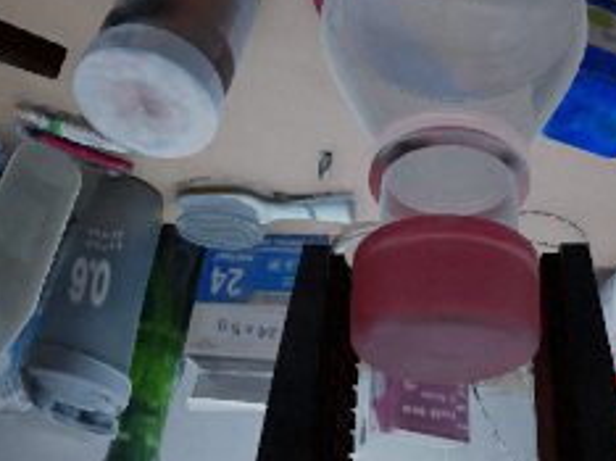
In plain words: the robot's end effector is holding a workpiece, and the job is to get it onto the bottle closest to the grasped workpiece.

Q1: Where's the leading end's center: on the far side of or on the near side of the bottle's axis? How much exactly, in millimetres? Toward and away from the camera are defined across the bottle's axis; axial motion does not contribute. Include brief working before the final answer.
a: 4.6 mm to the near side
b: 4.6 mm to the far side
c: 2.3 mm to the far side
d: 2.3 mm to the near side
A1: Leading end at (446, 264), bottle at (447, 252)
Gap along the axis ≈ 5.2 mm
Pushed straight on, it lands at (446, 239)
Its miss has a component of 13.6 px to the near side
Scale that way ≈ 2.93 px/mm
Offset = 13.6 / 2.93 = 4.6 mm
So: a
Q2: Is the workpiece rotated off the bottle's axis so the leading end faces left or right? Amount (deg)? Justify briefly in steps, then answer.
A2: Leading end at (446, 264)
10 mm back along its center line: (445, 317)
If it were straight, that would be at (444, 317)
The difference has a component of 0.6 px right
At about 6.15 px/mm, that's 0.6 / 6.15 = 0.1 mm
Its back end leans asin(0.1 / 10) = 1° that way, so its leading end points left
So: 1 deg left
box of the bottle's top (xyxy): [376, 211, 519, 286]
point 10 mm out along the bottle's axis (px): (446, 302)
